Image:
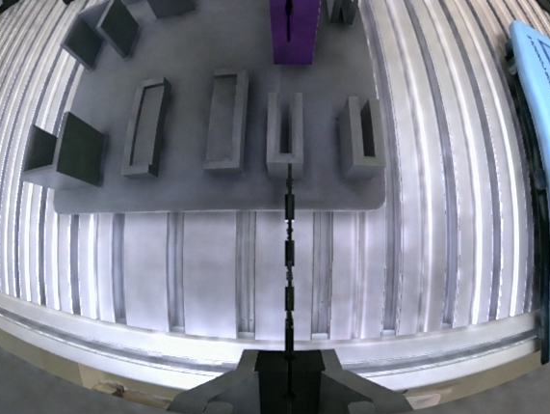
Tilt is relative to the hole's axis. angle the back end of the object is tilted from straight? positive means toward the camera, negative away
-2°
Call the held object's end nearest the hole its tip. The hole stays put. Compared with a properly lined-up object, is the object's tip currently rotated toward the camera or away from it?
The tip is rotated 2° toward the camera.
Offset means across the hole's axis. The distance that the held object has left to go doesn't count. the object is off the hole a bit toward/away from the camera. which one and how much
toward, 3 mm
